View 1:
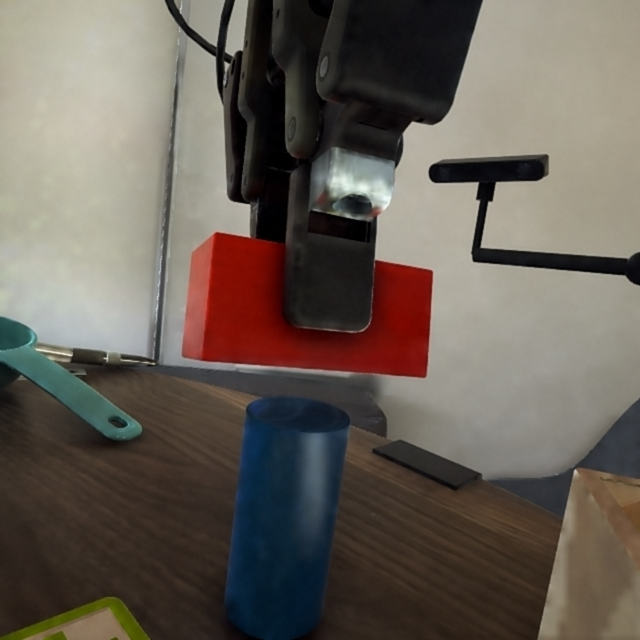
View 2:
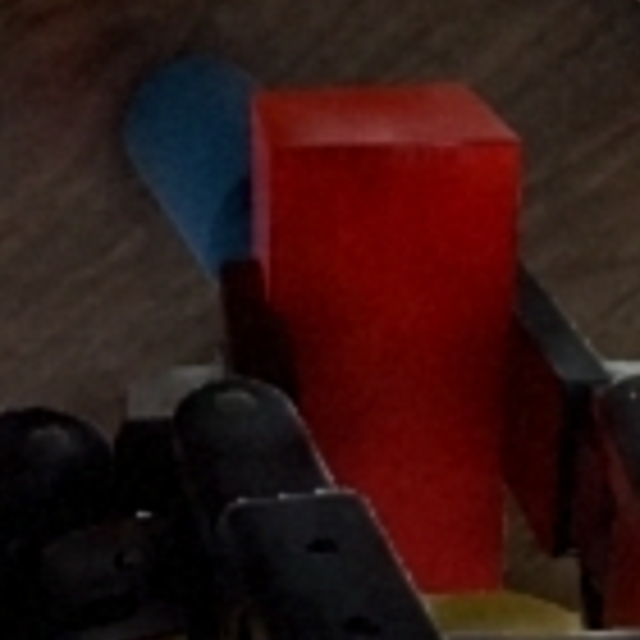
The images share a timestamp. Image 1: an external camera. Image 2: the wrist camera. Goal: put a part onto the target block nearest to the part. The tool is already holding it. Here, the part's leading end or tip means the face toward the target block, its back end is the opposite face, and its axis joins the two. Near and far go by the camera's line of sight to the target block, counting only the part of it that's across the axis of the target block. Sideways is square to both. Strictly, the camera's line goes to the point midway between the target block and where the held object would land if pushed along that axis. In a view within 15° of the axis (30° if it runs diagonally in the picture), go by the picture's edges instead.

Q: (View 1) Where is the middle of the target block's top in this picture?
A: (298, 412)
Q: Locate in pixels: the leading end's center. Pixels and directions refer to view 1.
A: (302, 367)
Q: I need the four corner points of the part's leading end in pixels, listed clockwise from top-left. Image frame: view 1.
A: (180, 357), (373, 372), (427, 378), (202, 361)
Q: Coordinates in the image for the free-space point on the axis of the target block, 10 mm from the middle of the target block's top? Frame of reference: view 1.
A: (303, 377)
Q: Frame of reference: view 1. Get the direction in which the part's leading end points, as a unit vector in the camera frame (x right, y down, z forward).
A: [-0.08, 0.99, -0.07]
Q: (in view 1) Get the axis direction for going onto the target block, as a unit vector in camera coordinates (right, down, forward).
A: [-0.12, 0.98, 0.16]
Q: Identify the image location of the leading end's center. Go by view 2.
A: (355, 287)
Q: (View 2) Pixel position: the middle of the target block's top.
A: (300, 241)
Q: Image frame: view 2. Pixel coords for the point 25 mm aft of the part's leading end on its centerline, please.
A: (389, 365)
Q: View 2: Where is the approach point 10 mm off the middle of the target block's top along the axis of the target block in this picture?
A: (323, 267)
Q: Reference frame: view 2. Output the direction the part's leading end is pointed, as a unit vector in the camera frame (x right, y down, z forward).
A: [-0.01, -0.24, 0.97]
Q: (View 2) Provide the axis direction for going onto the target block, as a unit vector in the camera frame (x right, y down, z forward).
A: [-0.23, -0.28, 0.93]
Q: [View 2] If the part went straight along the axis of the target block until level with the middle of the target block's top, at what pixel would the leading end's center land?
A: (320, 250)
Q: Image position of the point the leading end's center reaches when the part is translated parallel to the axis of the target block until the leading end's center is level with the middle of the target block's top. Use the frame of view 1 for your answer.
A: (296, 416)
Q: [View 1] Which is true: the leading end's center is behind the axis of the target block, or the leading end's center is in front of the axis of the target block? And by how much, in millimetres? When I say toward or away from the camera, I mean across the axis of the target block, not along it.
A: In front, 4 mm
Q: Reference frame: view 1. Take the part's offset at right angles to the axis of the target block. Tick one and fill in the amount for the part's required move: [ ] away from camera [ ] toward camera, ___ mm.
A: Away from camera, 4 mm
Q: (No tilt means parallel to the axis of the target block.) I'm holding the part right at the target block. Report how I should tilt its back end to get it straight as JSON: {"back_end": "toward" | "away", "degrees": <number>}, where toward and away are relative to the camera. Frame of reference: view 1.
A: {"back_end": "toward", "degrees": 13}
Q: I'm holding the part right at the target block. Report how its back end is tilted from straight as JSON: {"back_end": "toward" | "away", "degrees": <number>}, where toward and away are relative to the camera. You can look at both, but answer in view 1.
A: {"back_end": "away", "degrees": 13}
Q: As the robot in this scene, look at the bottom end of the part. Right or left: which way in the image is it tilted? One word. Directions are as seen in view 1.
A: right
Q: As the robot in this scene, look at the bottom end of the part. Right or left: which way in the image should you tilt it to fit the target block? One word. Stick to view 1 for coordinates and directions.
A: left
